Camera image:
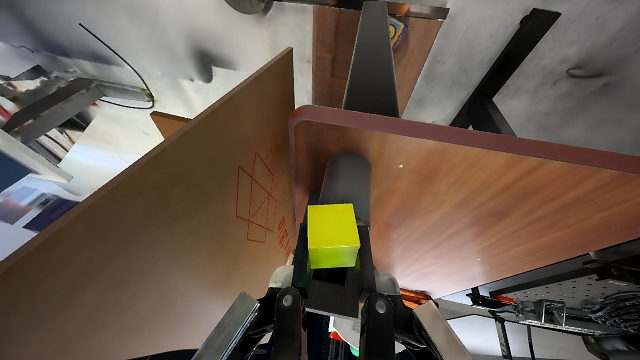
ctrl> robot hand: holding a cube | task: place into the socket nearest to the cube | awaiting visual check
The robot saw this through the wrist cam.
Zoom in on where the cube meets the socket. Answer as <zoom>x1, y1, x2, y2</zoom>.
<zoom>270, 200, 390, 320</zoom>
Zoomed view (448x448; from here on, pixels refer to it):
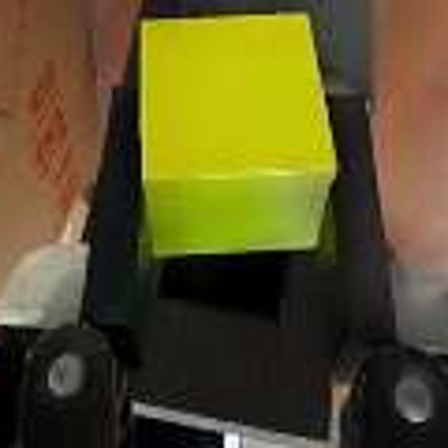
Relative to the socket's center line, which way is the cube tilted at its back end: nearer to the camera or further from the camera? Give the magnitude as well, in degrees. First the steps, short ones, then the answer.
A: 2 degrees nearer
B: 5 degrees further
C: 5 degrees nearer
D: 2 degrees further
If it were straight, the cube would be seen about 21° from end-on
It's seen about 26° from end-on
Its back end leans 26 - 21 = 5° further from the camera, so its leading end points nearer to the camera
Final answer: B
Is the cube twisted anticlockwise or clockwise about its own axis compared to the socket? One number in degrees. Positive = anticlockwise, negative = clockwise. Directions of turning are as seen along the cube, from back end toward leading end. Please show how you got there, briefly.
Across its leading end, its midline runs from (150, 178) to (304, 170)
Matched to the socket, that would run from (152, 162) to (305, 187)
So it's rolled about 13° anticlockwise
Final answer: 13
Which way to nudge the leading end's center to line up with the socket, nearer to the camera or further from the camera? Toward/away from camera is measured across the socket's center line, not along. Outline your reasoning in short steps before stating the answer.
Leading end at (227, 174), socket at (225, 237)
Gap along the axis ≈ 47.6 mm
Pushed straight in, it lands at (223, 249)
Its miss has a component of 12.1 px nearer to the camera
Scale that way ≈ 4.39 px/mm
Offset = 12.1 / 4.39 = 2.8 mm
Final answer: Further
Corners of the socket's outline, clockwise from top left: (174, 164), (296, 185), (284, 320), (149, 294)
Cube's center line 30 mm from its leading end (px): (231, 88)
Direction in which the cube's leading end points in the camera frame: [0.02, 0.69, 0.72]
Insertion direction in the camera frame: [0.02, 0.63, 0.78]
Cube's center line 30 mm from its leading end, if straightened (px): (231, 103)
